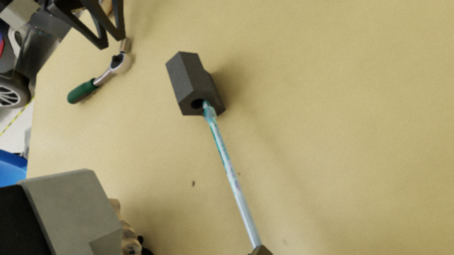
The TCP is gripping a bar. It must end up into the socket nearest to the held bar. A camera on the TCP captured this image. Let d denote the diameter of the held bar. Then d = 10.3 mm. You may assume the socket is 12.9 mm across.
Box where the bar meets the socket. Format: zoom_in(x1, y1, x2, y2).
zoom_in(150, 50, 250, 150)
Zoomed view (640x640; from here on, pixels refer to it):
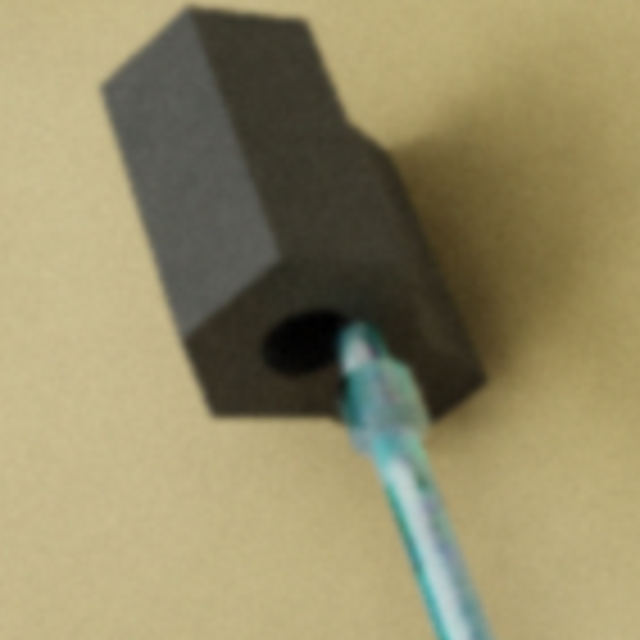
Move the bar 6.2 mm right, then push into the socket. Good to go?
Not yet. That move goes the wrong way. Tilt the bar's back end 5° away from the camera, pivoting on its leading end. Move the bar 6.2 mm left. Then slide it straight in.
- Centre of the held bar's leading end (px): [355, 335]
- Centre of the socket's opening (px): [307, 343]
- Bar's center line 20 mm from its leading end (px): [394, 443]
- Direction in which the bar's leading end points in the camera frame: [-0.30, -0.73, 0.61]
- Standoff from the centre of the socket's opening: 1.8 mm
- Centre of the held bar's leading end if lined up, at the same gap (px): [311, 353]
